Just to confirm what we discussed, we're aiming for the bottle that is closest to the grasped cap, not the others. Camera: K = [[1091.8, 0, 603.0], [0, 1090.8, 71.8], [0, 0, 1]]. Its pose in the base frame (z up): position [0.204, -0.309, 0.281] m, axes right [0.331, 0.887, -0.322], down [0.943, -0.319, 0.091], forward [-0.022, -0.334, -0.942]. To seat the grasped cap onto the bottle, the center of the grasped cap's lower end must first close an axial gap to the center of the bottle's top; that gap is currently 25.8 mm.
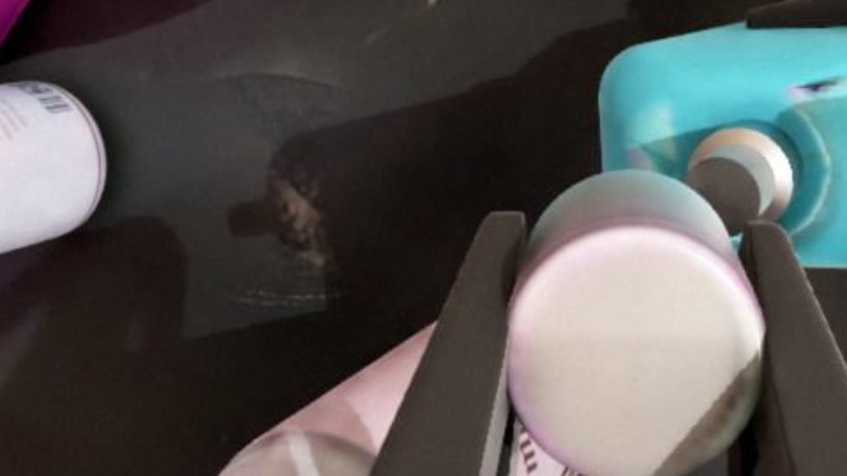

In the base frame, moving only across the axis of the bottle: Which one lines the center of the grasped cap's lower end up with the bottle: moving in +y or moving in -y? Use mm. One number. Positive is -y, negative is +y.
-4.0
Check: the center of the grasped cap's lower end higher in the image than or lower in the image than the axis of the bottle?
lower
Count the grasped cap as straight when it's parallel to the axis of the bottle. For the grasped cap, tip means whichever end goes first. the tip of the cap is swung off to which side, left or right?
left
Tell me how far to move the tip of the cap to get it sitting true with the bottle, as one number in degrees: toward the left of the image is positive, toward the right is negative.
-18°
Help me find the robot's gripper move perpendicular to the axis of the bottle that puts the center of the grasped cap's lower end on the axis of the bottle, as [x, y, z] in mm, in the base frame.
[-1.5, 4.0, 0.0]
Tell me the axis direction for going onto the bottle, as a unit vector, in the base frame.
[0.00, 0.00, -1.00]
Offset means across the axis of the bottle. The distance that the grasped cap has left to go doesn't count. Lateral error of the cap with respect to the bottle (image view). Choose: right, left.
Left
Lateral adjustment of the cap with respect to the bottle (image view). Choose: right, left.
Right
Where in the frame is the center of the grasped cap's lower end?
[629, 274]
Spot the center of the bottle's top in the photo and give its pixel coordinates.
[719, 197]
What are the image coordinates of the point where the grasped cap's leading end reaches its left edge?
[523, 274]
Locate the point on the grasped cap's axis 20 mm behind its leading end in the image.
[633, 341]
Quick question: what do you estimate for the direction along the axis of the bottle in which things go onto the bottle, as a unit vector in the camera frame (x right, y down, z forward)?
[0.32, -0.09, 0.94]
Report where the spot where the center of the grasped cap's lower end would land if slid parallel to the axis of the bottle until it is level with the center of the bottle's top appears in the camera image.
[693, 218]
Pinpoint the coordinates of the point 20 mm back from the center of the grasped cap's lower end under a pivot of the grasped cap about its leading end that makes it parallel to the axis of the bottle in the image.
[557, 339]
